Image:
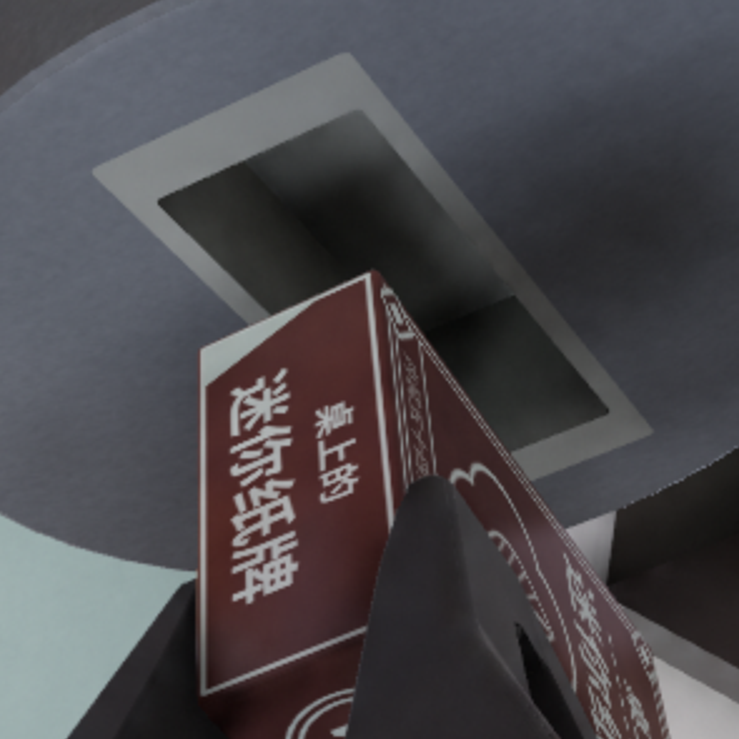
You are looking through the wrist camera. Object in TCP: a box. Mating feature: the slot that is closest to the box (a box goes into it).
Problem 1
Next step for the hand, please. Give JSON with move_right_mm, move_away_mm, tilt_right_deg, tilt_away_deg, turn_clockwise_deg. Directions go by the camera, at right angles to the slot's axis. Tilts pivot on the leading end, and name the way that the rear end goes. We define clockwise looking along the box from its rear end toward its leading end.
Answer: {"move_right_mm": 0.5, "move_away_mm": -3.2, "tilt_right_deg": 4, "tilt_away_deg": 14, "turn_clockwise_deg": 1}
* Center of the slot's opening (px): (404, 316)
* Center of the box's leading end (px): (439, 507)
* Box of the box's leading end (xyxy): [194, 264, 652, 709]
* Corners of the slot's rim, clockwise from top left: (153, 200), (360, 107), (611, 412), (438, 480)
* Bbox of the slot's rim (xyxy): [153, 107, 611, 480]
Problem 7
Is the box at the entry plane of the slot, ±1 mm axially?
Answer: No
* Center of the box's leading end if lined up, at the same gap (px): (440, 490)
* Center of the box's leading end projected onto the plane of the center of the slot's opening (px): (403, 334)
